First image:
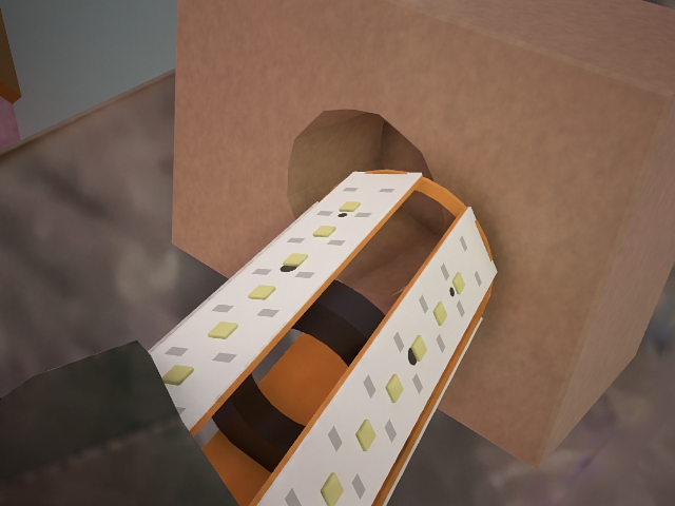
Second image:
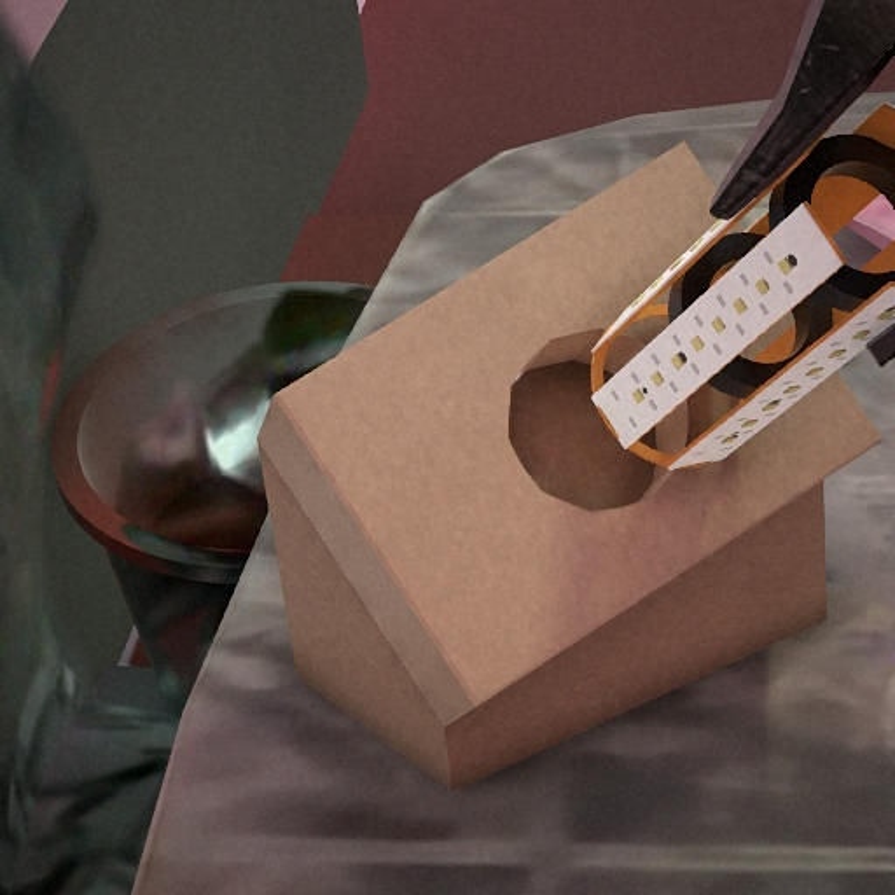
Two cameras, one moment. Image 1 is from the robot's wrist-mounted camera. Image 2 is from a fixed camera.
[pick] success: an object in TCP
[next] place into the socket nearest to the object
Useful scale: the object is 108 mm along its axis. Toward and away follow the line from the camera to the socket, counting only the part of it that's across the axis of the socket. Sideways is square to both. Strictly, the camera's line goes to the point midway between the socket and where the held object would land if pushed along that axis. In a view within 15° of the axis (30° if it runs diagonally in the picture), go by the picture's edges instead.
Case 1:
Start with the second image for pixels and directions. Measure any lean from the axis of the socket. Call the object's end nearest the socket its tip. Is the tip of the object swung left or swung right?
It's swung left.
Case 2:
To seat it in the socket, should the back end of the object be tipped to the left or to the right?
left
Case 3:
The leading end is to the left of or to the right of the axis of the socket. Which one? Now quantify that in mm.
right, 15.2 mm
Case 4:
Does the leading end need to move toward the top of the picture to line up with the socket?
no
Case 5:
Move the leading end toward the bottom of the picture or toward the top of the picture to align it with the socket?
down
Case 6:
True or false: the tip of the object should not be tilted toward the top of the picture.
False
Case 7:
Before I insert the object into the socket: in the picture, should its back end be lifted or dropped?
Dropped
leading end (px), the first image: (397, 261)
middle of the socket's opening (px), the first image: (359, 204)
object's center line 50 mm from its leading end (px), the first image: (284, 405)
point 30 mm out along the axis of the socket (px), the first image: (262, 253)
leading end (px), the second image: (670, 386)
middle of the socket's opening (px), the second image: (598, 419)
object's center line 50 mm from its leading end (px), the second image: (764, 305)
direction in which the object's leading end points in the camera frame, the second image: [-0.33, 0.33, 0.89]
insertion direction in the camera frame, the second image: [-0.13, 0.17, 0.98]
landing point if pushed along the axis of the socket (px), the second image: (663, 393)
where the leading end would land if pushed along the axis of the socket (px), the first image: (419, 248)
